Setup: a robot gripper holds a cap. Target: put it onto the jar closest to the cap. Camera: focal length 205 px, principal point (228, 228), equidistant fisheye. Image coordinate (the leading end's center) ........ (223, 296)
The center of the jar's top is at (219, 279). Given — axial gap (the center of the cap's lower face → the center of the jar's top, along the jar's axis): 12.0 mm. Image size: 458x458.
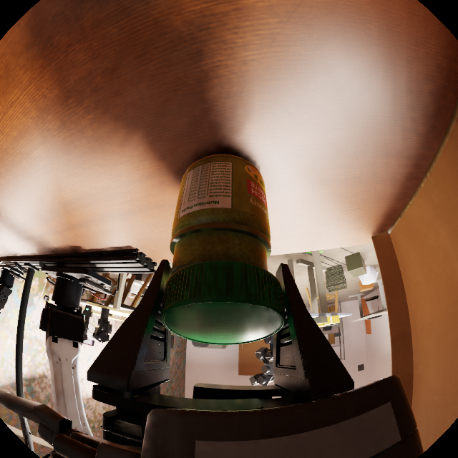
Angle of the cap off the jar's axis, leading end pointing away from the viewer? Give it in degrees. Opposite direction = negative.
18
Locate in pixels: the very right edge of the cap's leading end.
(280, 296)
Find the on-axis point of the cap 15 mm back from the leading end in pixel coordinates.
(223, 320)
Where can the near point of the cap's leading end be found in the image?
(225, 260)
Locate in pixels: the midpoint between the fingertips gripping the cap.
(224, 267)
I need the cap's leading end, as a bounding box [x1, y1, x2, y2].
[166, 260, 281, 318]
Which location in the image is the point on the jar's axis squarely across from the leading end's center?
(219, 298)
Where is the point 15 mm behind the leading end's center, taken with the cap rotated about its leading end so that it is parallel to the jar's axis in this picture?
(222, 322)
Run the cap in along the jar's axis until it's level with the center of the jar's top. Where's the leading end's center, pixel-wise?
(223, 277)
